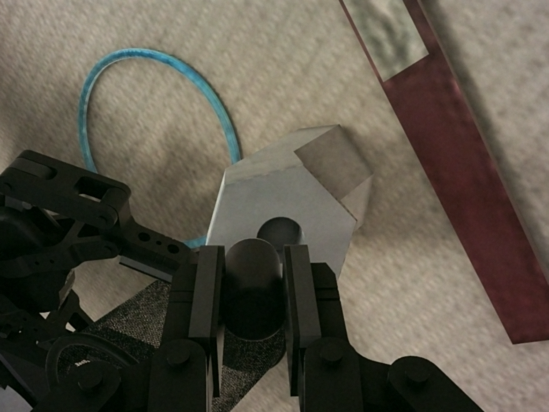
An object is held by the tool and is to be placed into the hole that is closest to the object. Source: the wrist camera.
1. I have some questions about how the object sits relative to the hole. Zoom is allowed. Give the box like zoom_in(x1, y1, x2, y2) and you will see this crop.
zoom_in(120, 150, 330, 360)
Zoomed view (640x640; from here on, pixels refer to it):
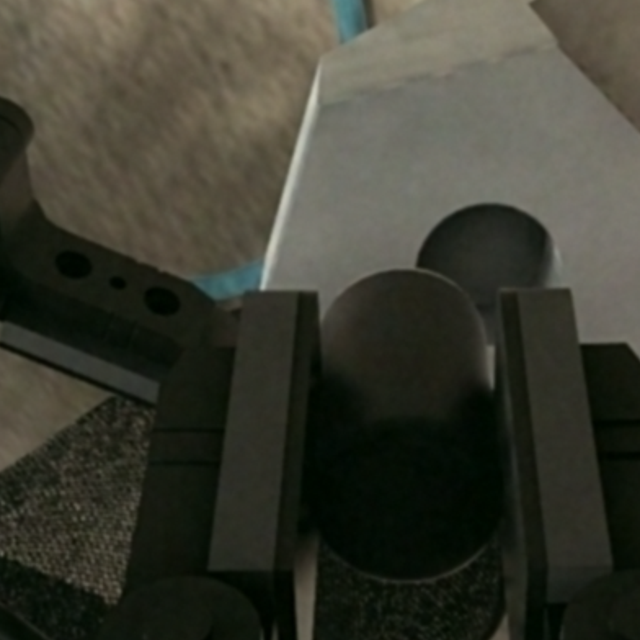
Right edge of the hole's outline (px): (562, 274)
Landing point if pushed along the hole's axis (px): (393, 253)
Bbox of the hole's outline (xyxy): [414, 203, 561, 346]
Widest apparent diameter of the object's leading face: 166 px
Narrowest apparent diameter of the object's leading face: 145 px
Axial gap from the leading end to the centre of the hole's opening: 35.5 mm
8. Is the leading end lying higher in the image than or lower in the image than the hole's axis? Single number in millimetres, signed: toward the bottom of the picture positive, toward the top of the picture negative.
-3.0
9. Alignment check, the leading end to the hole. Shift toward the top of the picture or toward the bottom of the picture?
Down
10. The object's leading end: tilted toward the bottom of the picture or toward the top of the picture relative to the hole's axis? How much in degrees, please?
Up, 13°
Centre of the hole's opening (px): (488, 275)
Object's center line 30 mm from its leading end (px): (408, 500)
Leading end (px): (401, 336)
